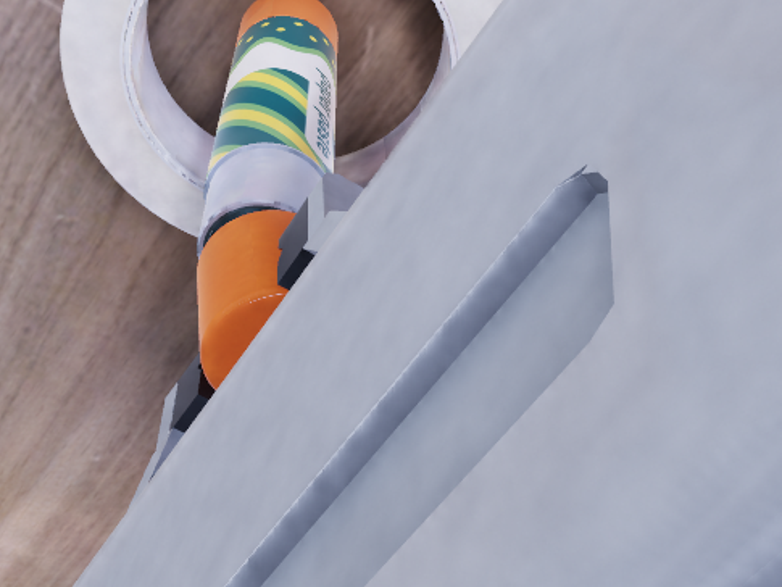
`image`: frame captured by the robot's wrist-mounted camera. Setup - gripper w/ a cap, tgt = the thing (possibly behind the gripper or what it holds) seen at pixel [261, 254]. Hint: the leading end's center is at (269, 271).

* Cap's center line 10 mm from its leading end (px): (274, 303)
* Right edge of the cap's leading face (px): (340, 273)
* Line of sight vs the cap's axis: 35 degrees
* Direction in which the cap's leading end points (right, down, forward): [-0.13, -0.53, 0.84]
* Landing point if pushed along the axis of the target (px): (271, 252)
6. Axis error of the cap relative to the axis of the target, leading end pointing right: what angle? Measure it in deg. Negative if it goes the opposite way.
-8
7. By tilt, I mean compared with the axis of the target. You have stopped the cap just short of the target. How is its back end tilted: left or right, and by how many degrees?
Right, 8°
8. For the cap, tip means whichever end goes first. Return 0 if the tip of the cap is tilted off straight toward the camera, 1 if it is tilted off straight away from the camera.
1
